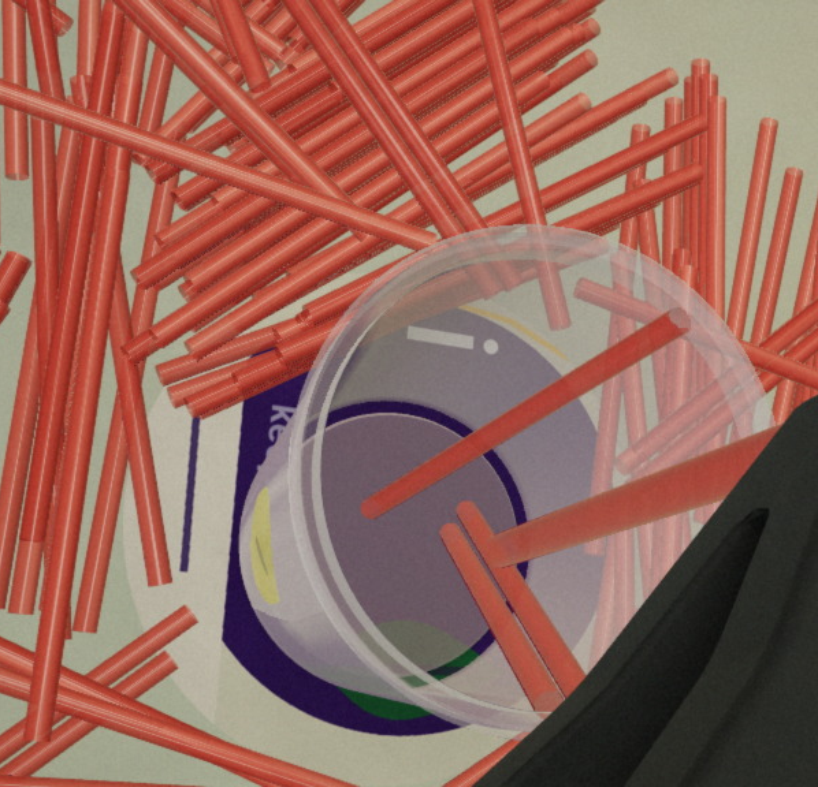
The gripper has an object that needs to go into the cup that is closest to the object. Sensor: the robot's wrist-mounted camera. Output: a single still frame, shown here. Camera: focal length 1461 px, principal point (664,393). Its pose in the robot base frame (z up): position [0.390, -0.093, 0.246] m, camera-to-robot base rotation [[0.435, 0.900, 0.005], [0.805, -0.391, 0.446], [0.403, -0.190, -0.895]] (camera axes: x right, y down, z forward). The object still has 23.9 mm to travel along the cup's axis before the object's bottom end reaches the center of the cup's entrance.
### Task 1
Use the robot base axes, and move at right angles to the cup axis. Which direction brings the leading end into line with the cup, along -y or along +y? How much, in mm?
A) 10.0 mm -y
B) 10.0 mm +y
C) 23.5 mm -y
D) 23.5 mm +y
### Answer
D
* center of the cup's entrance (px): (556,474)
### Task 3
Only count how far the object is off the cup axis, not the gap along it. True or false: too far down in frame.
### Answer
True
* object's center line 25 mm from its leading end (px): (552,532)
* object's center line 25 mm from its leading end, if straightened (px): (553,534)
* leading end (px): (500,550)
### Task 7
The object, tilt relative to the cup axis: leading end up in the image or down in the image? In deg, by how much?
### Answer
1° down
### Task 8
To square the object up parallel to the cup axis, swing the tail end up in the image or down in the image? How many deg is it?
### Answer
1° down
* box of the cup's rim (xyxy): [321, 248, 763, 711]
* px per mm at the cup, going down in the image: 5.6
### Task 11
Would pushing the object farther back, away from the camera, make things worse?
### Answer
No
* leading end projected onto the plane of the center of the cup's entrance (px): (458,563)
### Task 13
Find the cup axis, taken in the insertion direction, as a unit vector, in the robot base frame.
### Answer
[0.00, 0.00, -1.00]
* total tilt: 1°
